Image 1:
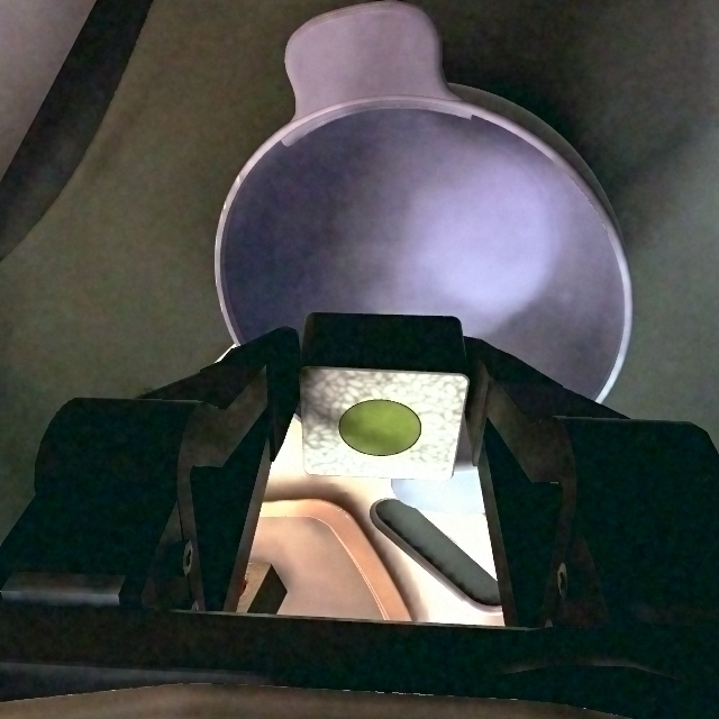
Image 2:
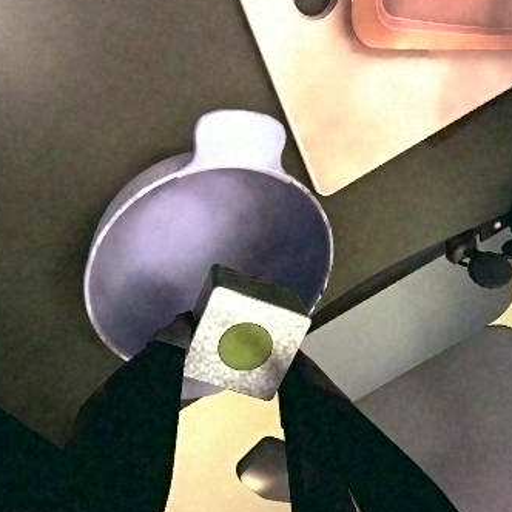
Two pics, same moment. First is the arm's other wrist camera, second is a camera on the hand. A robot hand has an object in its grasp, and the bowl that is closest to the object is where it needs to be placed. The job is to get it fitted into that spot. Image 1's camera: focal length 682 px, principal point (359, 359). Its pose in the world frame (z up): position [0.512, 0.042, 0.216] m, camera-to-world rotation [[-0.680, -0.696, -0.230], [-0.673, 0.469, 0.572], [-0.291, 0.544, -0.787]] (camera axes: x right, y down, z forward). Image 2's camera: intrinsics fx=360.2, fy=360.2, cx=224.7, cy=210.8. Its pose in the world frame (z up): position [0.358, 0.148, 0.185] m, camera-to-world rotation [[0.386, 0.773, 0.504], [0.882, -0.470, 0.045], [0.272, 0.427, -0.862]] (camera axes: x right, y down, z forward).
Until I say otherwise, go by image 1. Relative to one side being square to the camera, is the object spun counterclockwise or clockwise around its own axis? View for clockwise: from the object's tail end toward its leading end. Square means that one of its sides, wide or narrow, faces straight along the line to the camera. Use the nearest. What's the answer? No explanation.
clockwise
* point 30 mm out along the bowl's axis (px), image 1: (378, 373)
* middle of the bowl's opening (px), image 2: (219, 284)
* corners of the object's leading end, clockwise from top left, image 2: (212, 260), (297, 290), (261, 365), (179, 339)
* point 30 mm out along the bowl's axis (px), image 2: (238, 330)

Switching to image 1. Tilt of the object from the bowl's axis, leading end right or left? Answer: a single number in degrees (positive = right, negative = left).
-16

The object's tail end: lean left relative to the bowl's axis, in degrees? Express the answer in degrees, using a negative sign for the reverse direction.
-16

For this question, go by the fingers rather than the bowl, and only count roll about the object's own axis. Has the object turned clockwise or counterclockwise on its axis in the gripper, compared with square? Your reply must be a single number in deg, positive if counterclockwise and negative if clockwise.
-1
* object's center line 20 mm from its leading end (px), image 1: (380, 425)
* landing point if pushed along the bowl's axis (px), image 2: (222, 280)
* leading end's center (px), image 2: (238, 315)
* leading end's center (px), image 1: (381, 367)

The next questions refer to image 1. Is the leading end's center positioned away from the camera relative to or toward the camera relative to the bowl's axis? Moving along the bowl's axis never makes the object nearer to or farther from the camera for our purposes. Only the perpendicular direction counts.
away

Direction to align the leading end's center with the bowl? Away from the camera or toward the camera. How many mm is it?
toward, 2.6 mm

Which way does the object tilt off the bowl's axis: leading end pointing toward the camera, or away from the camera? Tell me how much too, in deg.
toward, 2°
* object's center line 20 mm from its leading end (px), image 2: (244, 345)
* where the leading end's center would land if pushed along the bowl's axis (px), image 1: (404, 321)
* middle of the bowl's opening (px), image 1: (407, 313)
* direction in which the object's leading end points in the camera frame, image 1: [0.04, -0.66, 0.75]
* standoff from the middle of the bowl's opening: 24.0 mm
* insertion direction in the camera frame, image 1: [0.29, -0.54, 0.79]

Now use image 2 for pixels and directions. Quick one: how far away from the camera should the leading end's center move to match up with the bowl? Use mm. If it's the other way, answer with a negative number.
1.4

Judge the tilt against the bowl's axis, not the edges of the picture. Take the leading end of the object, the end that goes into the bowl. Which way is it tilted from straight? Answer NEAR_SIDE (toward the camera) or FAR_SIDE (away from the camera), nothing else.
FAR_SIDE
